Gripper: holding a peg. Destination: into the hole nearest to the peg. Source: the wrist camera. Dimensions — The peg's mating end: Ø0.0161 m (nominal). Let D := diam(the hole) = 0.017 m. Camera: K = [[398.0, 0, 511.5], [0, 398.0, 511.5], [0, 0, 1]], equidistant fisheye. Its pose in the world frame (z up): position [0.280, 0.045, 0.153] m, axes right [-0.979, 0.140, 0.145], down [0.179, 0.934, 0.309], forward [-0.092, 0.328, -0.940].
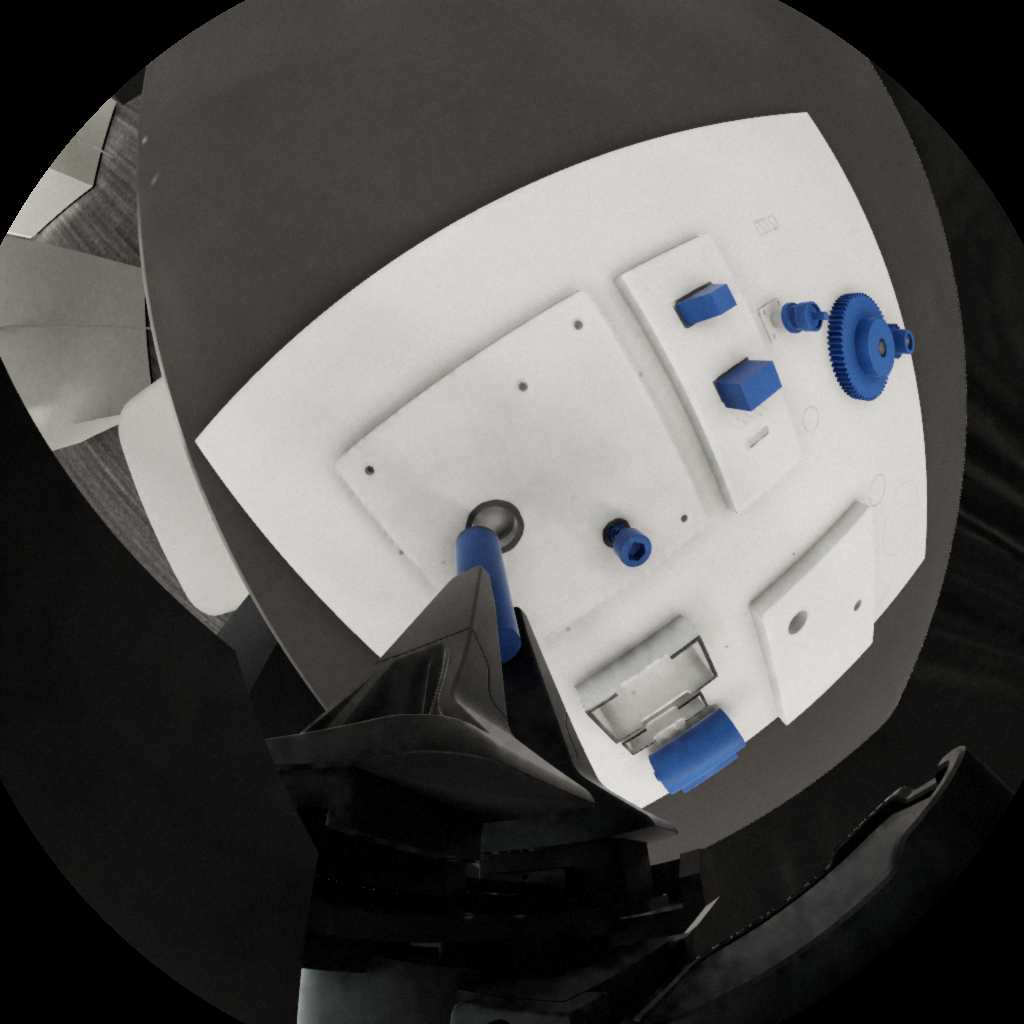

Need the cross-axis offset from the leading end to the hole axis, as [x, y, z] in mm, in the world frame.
[-7.5, -2.5, 0.0]
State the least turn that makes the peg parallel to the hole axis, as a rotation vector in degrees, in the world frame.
[10, -1, 0]
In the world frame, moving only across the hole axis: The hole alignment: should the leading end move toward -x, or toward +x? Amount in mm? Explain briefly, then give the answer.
Move to the right ≈ 7.6 mm, along [-1.00, -0.05, 0.00]
Move away from the viewer ≈ -2.1 mm, along [-0.05, 1.00, 0.00]
x: 7.6 × -1.0 + -2.1 × -0.05 = -7.5 mm
Answer: -x, 7.5 mm
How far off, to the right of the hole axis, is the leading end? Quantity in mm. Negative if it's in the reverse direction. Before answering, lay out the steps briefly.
Leading end at [477, 544], hole at [494, 528]
Gap along the axis ≈ 6.1 mm
Pushed straight in, it lands at [476, 538]
Its miss has a component of 20.4 px to the left
Scale that way ≈ 2.68 px/mm
Offset = 20.4 / 2.68 = 7.6 mm
Answer: -7.6
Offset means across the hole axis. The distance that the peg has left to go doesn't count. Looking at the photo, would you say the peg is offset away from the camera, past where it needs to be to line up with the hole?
Yes
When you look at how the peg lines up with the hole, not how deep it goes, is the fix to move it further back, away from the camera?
No
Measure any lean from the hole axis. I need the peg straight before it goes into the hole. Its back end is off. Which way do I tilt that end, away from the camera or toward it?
Toward the camera.
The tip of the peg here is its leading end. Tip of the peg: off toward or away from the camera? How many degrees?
Toward, 9°
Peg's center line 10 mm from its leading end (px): [479, 560]
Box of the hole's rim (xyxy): [471, 506, 517, 549]
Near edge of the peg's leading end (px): [472, 525]
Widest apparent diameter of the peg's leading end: 44 px
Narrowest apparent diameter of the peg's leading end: 37 px
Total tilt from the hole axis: 10°
